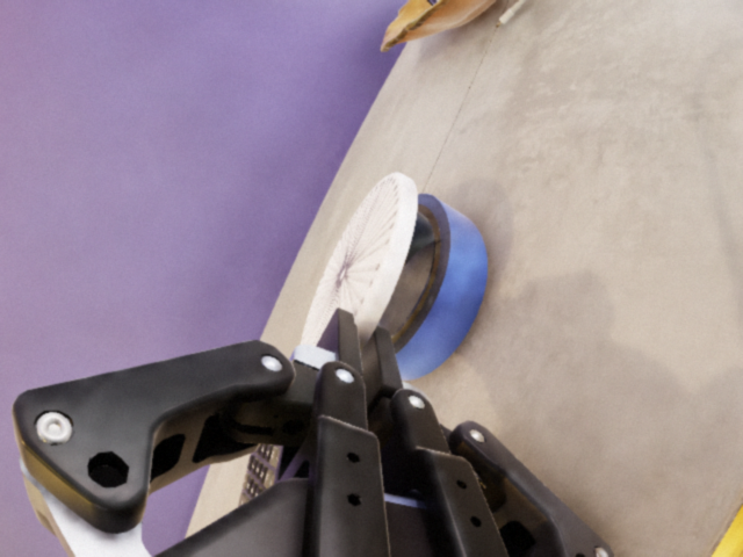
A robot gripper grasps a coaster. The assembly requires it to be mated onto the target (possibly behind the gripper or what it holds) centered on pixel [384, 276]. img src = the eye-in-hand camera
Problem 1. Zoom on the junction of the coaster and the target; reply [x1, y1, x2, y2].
[220, 90, 620, 490]
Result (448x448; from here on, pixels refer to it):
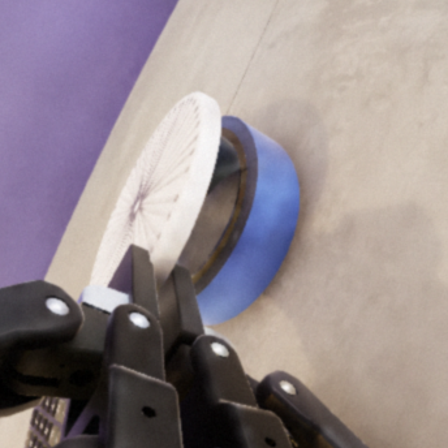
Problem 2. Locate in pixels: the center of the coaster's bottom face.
(153, 214)
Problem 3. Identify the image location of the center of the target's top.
(184, 208)
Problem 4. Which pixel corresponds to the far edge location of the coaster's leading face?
(132, 201)
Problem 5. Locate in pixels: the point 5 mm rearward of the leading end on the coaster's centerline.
(142, 209)
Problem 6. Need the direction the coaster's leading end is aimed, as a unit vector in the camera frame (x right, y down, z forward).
[0.88, 0.40, 0.28]
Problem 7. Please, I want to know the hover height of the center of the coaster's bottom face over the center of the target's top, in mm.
18.6 mm
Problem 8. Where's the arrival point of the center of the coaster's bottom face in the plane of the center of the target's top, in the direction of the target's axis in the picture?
(190, 230)
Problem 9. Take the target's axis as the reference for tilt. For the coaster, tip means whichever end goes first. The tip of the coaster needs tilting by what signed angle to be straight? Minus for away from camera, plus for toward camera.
-10°
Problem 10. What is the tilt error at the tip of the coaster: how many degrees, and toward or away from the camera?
10° toward the camera
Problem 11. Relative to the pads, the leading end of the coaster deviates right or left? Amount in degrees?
Right, 88°
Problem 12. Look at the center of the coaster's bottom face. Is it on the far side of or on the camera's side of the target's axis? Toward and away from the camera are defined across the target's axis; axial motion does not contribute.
Camera's side
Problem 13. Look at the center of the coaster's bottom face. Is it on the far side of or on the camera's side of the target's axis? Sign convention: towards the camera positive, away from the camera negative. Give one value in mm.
13.6
